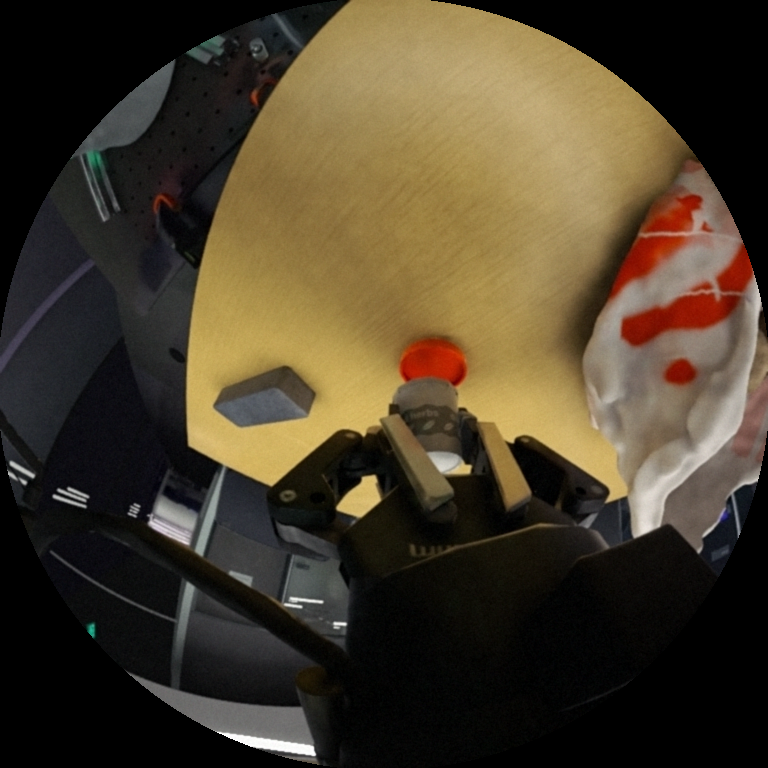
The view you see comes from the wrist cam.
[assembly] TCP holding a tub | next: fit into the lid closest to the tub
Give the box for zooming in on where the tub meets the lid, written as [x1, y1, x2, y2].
[330, 290, 520, 480]
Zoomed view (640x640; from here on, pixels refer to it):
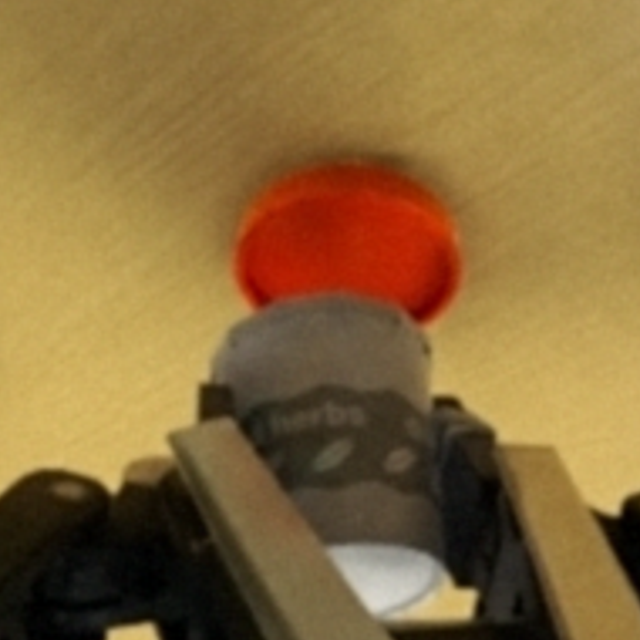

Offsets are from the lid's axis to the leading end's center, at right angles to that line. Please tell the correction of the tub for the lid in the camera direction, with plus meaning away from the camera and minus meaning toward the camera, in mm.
+1.7 mm

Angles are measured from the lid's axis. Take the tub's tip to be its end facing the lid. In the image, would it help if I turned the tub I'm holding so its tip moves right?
Yes

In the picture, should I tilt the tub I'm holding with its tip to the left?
No

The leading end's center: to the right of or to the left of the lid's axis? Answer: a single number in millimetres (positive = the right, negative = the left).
-4.8

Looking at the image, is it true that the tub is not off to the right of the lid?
Yes

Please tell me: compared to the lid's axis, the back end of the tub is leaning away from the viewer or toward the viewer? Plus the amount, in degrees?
Toward, 1.3 degrees
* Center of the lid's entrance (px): (347, 275)
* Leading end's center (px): (321, 366)
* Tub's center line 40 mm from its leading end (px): (338, 543)
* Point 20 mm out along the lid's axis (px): (345, 346)
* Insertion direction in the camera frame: [0.14, -0.77, 0.62]
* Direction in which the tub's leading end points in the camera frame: [0.01, -0.75, 0.66]
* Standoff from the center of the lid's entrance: 27.0 mm
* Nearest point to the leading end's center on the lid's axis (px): (344, 373)
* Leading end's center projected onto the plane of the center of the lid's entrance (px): (326, 269)
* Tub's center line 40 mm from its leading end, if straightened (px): (308, 545)
